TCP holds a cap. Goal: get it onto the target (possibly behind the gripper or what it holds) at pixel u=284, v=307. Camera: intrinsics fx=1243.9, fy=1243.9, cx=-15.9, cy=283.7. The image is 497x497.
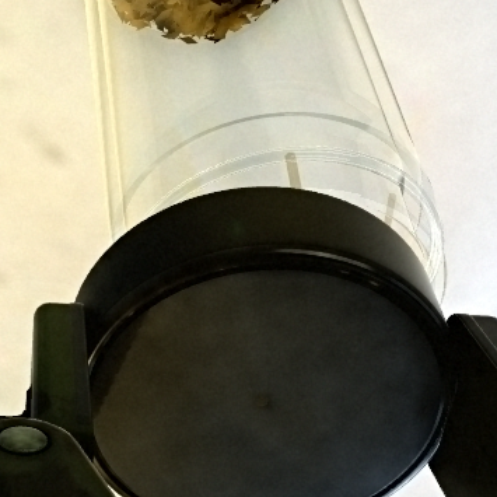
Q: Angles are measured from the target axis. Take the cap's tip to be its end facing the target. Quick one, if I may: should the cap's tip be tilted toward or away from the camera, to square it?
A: Toward
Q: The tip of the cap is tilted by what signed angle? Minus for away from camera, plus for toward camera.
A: -9°
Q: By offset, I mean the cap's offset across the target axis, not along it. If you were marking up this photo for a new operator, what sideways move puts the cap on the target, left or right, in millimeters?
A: Right, 5.6 mm
